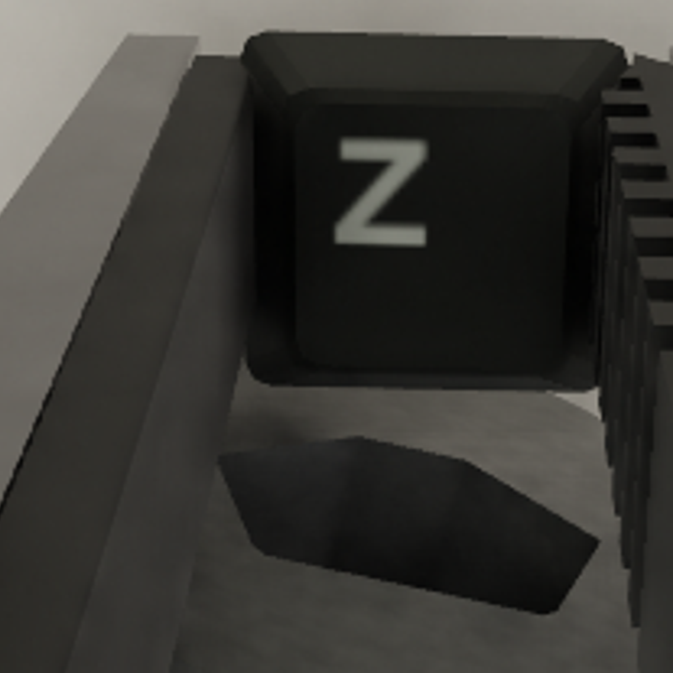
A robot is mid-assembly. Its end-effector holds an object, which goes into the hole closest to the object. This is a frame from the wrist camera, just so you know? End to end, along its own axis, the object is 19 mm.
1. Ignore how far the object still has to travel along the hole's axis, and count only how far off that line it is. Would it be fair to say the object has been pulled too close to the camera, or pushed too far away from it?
pushed
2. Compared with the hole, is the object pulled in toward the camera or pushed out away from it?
Pushed out
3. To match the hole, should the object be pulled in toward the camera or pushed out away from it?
Pulled in
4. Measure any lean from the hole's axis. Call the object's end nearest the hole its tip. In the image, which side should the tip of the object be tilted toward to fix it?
Left
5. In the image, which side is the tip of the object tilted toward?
Right
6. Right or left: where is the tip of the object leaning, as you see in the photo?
right
